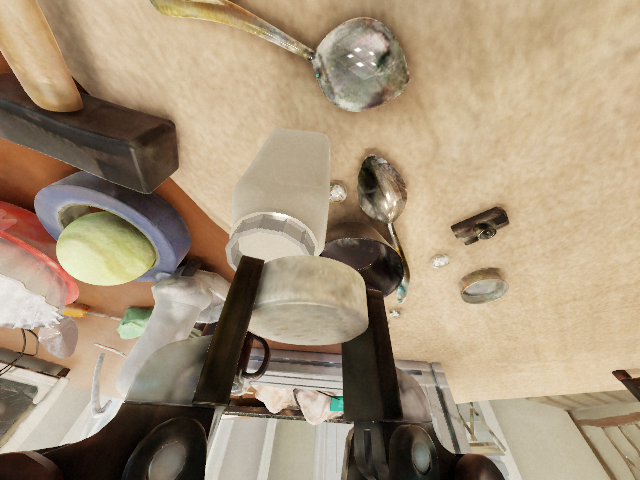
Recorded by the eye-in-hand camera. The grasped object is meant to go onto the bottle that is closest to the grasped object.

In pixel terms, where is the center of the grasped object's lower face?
[308, 285]

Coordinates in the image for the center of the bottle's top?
[269, 262]

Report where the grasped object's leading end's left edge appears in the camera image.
[252, 277]

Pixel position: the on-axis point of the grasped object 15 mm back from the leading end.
[305, 326]

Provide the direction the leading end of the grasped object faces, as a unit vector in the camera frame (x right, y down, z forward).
[0.04, -0.77, 0.63]

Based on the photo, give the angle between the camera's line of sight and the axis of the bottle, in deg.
49.6 degrees

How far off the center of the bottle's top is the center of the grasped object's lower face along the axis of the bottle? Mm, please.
9.6 mm

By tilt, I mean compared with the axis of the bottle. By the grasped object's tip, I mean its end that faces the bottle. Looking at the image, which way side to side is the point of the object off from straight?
Left

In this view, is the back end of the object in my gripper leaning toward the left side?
No

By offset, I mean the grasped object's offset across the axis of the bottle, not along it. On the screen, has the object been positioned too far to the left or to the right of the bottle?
It has been positioned too far to the right.

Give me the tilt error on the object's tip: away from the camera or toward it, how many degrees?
Toward the camera, 8.8°

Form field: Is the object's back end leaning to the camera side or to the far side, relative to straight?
The back end leans 8.8° to the far side.
